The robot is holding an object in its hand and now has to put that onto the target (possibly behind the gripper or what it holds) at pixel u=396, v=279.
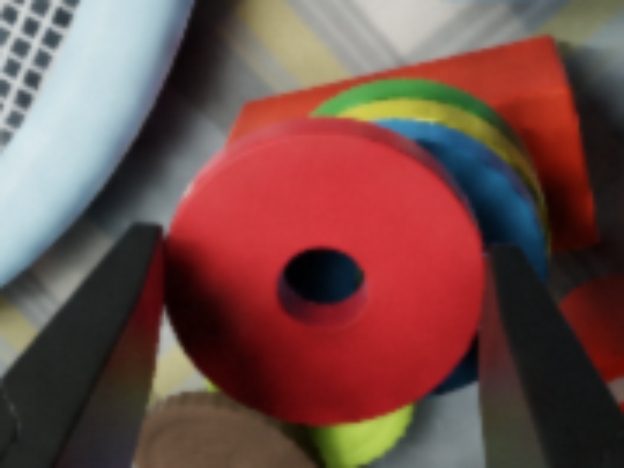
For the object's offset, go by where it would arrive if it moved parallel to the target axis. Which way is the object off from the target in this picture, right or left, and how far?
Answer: Left, 10 mm

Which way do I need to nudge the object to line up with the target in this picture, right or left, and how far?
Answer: Right, 10 mm

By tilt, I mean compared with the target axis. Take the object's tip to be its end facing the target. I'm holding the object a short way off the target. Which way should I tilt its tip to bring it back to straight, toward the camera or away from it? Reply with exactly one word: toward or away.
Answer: toward

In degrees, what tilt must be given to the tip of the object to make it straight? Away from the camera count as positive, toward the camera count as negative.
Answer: -5°

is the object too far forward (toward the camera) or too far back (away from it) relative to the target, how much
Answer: too far forward, 3 mm

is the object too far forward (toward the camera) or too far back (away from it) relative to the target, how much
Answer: too far forward, 3 mm

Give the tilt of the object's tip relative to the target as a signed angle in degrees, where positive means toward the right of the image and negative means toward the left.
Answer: -3°

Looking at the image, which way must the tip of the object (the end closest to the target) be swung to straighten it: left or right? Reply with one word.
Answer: right

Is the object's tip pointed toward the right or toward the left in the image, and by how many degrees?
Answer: Toward the left, 3°
